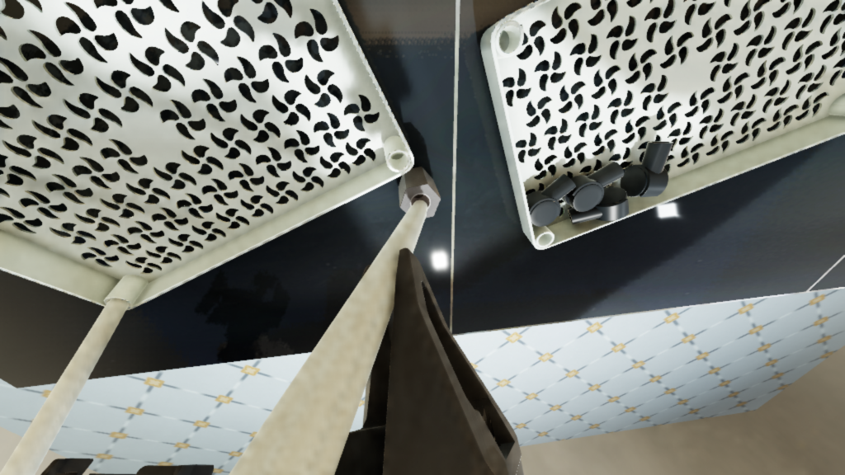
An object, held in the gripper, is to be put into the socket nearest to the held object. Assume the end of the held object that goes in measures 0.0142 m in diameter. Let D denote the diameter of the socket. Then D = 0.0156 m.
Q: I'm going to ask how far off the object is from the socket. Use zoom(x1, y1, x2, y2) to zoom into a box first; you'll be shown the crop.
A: zoom(390, 160, 490, 260)
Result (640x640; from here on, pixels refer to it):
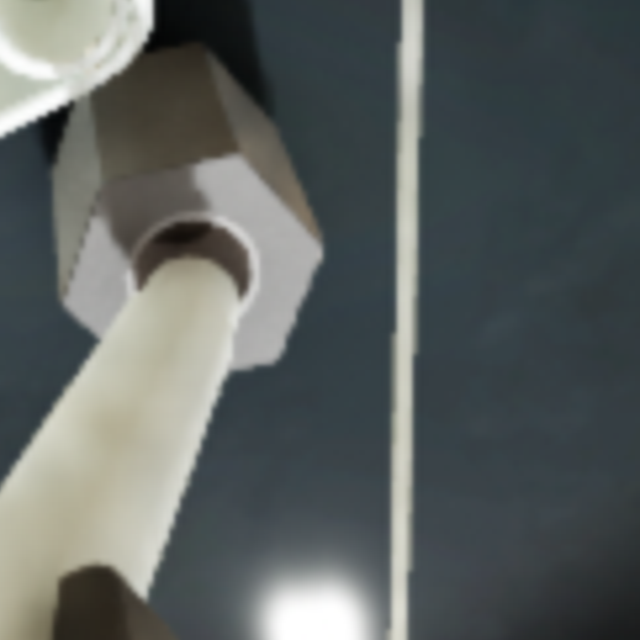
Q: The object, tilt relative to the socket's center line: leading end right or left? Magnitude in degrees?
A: 10° right
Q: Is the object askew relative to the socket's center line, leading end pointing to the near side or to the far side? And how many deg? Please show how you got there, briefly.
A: Leading end at (191, 304)
50 mm back along its center line: (131, 424)
If it were straight, that would be at (239, 512)
The difference has a component of 99.4 px to the near side
At about 8.35 px/mm, that's 99.4 / 8.35 = 11.9 mm
Its rear end leans asin(11.9 / 50) = 14° that way, so its leading end points to the far side
Answer: 14° to the far side
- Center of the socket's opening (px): (193, 275)
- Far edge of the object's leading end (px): (200, 351)
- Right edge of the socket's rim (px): (251, 262)
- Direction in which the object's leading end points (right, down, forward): [0.11, -0.35, 0.93]
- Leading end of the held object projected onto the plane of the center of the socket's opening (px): (188, 290)
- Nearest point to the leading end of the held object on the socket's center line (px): (196, 289)
